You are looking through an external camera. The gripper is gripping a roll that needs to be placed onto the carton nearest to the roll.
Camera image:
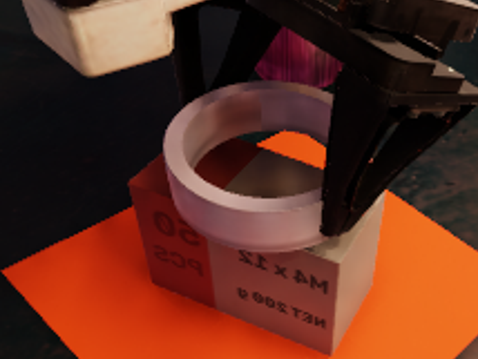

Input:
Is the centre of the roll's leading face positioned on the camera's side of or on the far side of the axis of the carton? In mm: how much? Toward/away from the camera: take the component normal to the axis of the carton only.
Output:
camera's side, 2.8 mm
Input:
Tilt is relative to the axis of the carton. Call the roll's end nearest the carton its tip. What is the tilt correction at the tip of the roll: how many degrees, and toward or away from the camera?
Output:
1.7° toward the camera
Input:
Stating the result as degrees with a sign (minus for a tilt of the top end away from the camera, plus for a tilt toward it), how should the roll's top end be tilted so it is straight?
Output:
-1.7°
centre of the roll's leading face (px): (273,180)
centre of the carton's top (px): (260,186)
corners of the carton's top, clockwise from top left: (125,181), (195,121), (387,190), (340,263)
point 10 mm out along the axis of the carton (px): (260,169)
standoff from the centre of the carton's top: 5.8 mm
